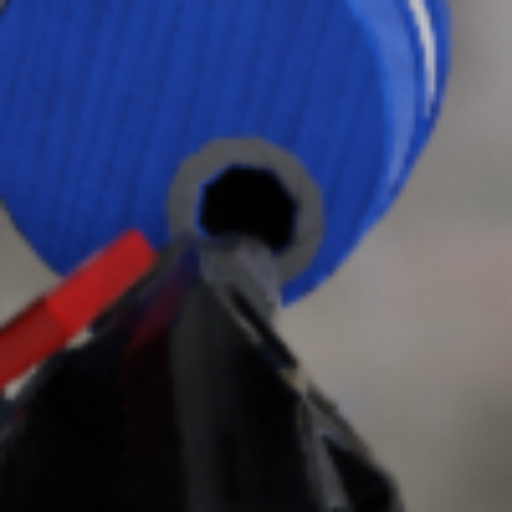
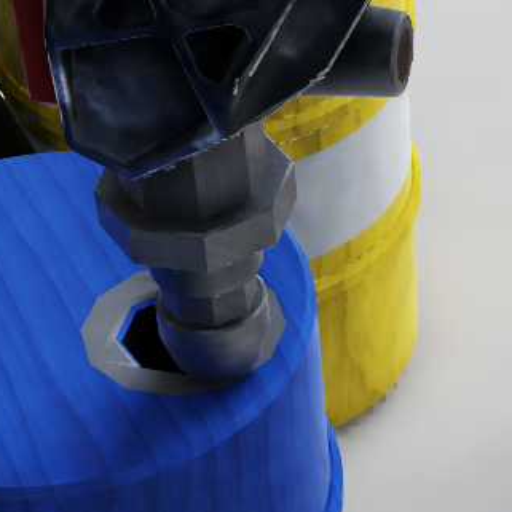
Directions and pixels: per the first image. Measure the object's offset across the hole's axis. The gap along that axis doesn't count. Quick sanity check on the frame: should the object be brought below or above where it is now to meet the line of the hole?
Above

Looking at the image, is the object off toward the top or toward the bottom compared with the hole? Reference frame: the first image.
It's off toward the bottom of the image.
